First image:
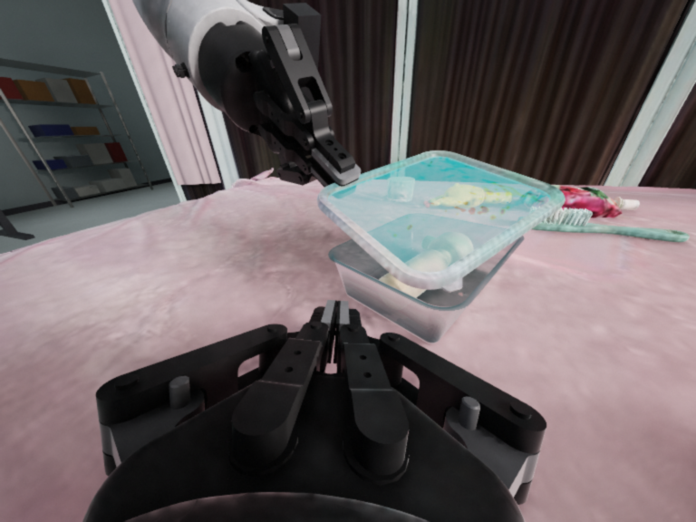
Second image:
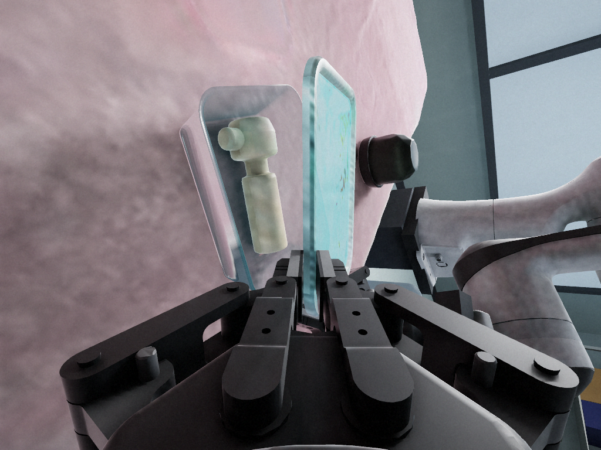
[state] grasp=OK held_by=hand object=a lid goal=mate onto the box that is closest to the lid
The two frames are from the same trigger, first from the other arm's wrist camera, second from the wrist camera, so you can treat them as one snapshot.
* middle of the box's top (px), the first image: (428, 243)
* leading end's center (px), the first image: (435, 200)
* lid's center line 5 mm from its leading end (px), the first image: (437, 194)
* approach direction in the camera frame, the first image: [0.04, 0.87, 0.49]
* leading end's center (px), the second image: (331, 190)
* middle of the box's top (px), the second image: (280, 186)
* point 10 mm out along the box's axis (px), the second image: (290, 184)
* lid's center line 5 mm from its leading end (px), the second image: (338, 190)
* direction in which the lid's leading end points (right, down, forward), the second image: [-0.93, -0.05, 0.35]
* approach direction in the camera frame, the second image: [-0.81, 0.04, 0.59]
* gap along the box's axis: 39.5 mm
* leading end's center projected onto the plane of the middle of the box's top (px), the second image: (287, 196)
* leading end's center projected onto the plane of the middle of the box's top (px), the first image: (429, 248)
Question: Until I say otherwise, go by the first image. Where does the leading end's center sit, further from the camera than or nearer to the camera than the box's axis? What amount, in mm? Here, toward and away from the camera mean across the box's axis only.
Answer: 10.8 mm nearer
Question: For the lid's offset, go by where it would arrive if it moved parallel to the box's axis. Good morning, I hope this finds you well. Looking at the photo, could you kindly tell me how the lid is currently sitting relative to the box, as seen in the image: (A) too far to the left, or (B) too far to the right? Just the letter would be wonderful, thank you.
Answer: B
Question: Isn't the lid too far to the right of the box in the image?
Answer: Yes
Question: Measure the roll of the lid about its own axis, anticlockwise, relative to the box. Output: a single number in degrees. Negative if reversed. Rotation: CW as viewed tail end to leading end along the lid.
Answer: -8
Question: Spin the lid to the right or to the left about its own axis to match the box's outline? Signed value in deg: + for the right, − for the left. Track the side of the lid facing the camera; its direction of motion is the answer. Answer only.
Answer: 8
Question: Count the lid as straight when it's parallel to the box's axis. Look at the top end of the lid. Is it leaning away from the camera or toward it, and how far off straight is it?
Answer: Toward the camera, 15 degrees
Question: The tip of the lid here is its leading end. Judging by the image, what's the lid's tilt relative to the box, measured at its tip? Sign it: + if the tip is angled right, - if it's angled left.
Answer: -7°
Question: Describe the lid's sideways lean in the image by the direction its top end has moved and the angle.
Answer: Right, 7°
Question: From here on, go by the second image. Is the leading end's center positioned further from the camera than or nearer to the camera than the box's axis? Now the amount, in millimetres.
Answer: 7.1 mm further
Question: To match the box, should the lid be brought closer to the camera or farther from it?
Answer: Closer
